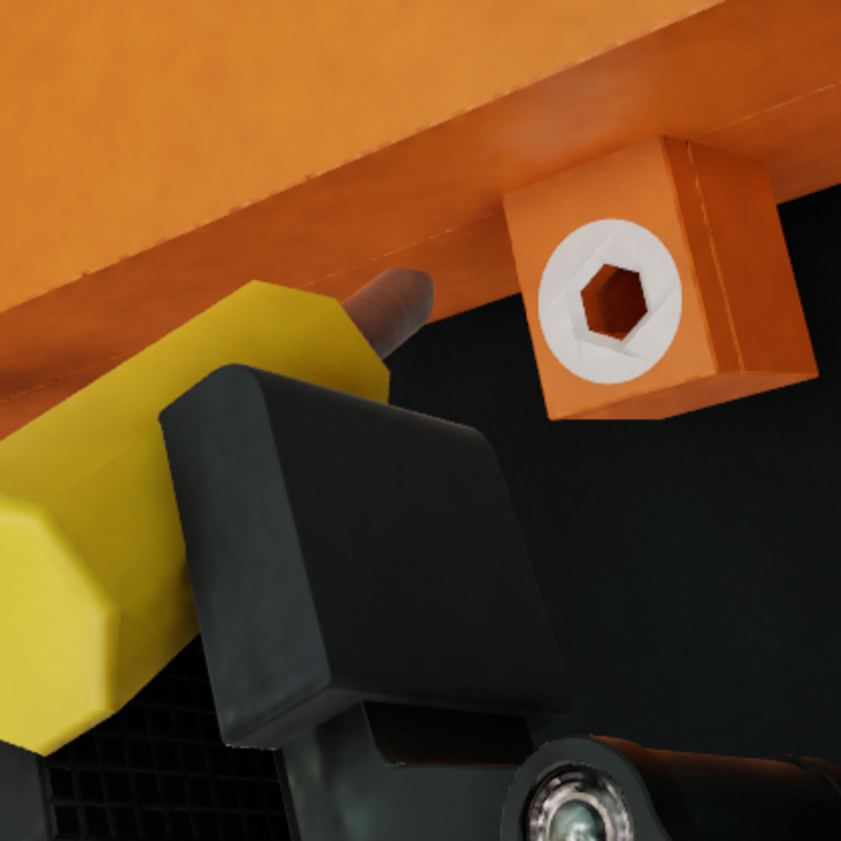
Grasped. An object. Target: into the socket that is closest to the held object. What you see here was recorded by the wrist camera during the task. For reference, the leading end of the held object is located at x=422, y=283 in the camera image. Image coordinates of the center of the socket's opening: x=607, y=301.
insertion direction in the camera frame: [0.65, 0.07, 0.76]
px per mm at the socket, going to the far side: 9.5
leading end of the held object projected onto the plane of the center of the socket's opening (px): x=625, y=303
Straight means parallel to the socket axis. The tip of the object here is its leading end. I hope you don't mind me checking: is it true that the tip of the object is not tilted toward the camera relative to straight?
Yes
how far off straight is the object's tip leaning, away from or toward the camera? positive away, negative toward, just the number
+16°
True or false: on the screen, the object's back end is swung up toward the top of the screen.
False
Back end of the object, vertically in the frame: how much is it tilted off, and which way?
19°, down
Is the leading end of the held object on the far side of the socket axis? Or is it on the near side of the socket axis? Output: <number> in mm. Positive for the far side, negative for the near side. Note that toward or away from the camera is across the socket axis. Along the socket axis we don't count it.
-1.9
